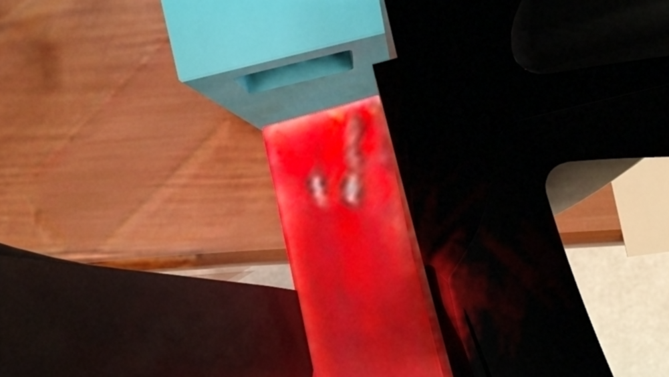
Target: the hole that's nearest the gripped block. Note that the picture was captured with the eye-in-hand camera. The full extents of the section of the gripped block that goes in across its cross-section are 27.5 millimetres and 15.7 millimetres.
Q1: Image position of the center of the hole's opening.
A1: (297, 73)

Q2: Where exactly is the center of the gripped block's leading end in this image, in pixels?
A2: (327, 115)

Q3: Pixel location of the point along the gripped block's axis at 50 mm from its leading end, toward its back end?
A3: (375, 334)

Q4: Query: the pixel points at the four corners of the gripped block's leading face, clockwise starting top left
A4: (259, 125), (381, 91), (389, 107), (283, 135)

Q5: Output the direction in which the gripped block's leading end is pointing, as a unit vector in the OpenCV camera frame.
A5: [-0.21, -0.97, 0.07]

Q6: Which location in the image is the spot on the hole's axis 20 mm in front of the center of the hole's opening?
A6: (314, 151)

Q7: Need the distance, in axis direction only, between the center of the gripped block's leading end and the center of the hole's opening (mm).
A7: 14 mm

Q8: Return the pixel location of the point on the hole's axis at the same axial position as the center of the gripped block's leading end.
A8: (309, 126)

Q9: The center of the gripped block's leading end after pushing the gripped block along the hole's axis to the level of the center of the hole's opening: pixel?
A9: (314, 57)

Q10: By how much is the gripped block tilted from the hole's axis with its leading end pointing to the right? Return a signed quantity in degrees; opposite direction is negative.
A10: 0

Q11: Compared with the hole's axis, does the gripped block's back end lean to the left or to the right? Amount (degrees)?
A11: 0 deg

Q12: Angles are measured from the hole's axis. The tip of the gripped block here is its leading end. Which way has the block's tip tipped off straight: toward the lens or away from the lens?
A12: Away from the lens, by 4°.

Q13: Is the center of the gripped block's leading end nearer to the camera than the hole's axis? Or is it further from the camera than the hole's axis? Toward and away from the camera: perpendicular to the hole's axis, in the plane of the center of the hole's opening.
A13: nearer

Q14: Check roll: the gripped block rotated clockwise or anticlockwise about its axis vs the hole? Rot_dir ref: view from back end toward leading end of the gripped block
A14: anticlockwise

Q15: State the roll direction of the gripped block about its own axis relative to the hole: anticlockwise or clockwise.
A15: anticlockwise
